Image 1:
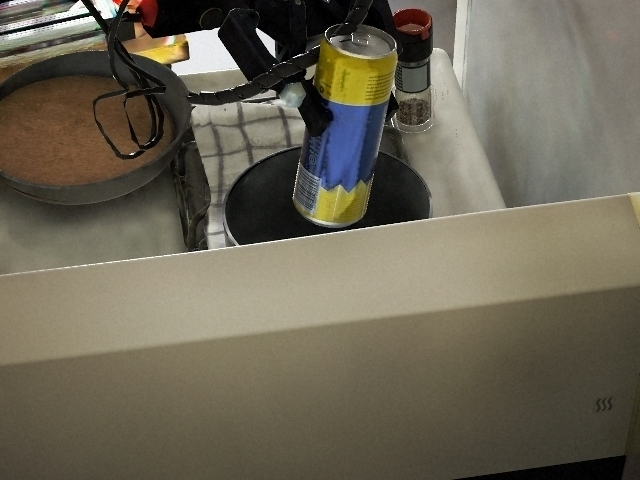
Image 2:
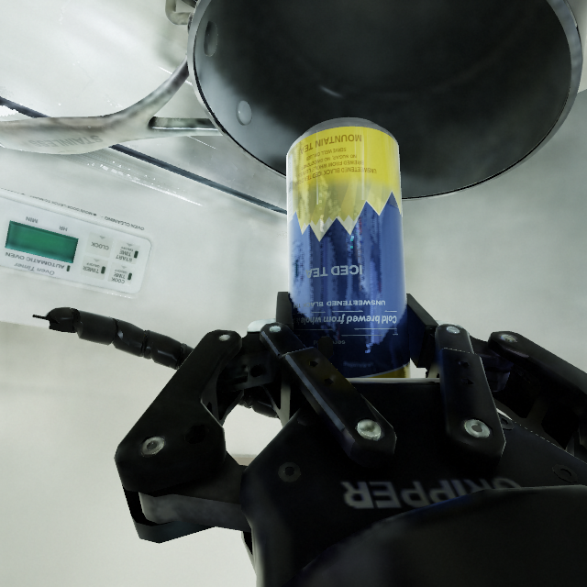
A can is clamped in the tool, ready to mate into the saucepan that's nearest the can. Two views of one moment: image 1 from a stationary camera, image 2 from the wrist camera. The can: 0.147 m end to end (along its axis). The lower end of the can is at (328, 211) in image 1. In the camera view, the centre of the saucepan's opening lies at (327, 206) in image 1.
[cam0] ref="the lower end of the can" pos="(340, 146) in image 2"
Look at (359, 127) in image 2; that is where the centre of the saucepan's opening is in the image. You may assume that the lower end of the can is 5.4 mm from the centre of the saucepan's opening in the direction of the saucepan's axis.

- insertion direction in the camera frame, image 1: [0.02, 0.74, 0.67]
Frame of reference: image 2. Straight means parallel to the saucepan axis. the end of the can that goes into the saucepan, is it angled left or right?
left
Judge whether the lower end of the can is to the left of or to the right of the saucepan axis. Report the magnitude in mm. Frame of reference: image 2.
7.2 mm left
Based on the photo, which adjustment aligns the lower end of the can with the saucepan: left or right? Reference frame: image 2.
right
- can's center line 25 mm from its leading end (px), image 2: (342, 191)
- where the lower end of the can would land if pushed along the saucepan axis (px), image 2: (342, 136)
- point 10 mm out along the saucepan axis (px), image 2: (355, 145)
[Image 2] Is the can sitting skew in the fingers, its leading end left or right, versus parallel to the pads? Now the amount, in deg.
1 degree left
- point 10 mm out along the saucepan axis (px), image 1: (327, 196)
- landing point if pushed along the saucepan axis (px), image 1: (328, 216)
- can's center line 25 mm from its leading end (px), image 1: (333, 184)
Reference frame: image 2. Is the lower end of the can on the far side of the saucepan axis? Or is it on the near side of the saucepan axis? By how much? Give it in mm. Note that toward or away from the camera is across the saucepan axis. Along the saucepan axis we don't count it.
10.0 mm to the far side
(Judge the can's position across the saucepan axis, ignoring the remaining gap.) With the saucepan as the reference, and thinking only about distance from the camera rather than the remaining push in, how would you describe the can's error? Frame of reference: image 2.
Further from the camera than the target
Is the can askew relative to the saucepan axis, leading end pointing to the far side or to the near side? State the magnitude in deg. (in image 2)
1 degree to the far side
